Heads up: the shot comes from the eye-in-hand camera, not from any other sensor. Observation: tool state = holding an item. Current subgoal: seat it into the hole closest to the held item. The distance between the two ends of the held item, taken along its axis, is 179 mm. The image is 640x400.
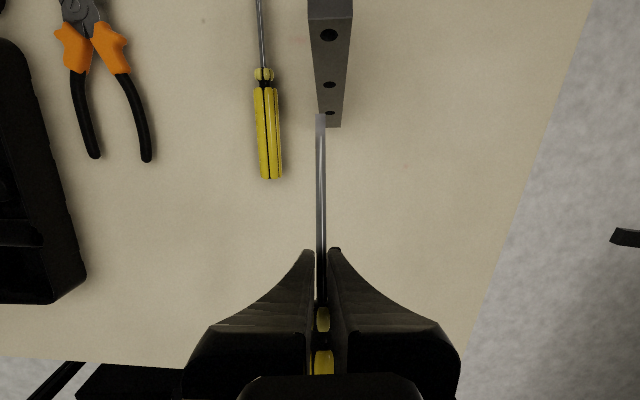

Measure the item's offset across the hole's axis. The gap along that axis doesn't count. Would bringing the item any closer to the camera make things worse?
Yes
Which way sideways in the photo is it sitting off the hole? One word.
left
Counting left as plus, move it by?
-4.9 mm
